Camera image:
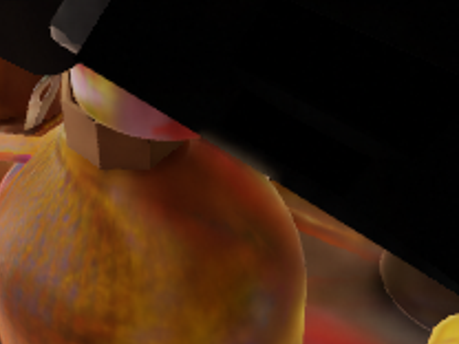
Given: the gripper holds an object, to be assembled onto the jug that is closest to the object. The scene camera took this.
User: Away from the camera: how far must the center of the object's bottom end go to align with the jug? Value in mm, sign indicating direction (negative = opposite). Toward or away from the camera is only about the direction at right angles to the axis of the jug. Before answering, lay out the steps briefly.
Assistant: Bottom at (160, 83), jug at (119, 82)
Gap along the axis ≈ 13.0 mm
Pushed straight on, it lands at (160, 128)
Its miss has a component of 46.5 px towards the camera
Scale that way ≈ 2.86 px/mm
Offset = 46.5 / 2.86 = 16.3 mm
Answer: 16.3
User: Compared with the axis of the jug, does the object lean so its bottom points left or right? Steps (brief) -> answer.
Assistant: Bottom at (160, 83)
10 mm back along its center line: (161, 44)
If it were straight, that would be at (159, 45)
The difference has a component of 2.0 px right
At about 5.46 px/mm, that's 2.0 / 5.46 = 0.4 mm
Its top leans asin(0.4 / 10) = 2° that way, so its bottom points left
Answer: left
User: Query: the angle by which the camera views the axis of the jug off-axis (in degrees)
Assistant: 50 deg
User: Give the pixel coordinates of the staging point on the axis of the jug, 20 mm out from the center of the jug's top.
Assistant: (115, 15)
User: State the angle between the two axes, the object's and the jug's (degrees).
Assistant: 2 deg
